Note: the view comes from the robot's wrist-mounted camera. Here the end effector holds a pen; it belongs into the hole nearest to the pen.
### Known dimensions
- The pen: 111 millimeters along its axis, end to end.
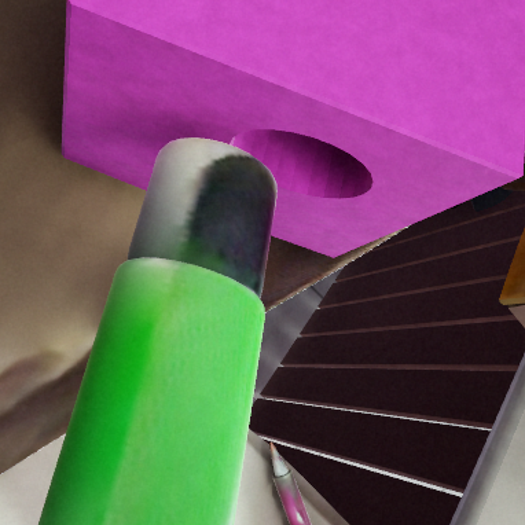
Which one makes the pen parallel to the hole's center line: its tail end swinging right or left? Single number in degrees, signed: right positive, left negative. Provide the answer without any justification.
-3
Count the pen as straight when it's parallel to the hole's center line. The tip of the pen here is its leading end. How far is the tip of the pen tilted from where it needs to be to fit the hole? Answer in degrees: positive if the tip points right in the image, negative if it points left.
-3°
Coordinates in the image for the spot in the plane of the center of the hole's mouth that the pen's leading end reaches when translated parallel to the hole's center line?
(230, 126)
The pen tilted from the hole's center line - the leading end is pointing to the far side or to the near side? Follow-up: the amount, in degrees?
8° to the far side
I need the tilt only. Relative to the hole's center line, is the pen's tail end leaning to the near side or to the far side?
near side
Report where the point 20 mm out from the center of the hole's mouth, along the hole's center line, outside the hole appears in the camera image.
(274, 281)
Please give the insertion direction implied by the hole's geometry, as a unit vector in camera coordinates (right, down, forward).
[0.27, -0.89, 0.35]
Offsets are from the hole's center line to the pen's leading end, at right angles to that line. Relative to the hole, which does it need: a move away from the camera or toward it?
away
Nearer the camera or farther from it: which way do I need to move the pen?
Farther from it.
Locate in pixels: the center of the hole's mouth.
(300, 166)
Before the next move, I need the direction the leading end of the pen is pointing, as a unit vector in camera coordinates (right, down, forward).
[0.22, -0.84, 0.49]
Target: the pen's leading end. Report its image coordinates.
(219, 164)
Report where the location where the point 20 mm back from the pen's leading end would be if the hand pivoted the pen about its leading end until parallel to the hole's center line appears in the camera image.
(183, 291)
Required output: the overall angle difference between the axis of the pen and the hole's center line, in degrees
9
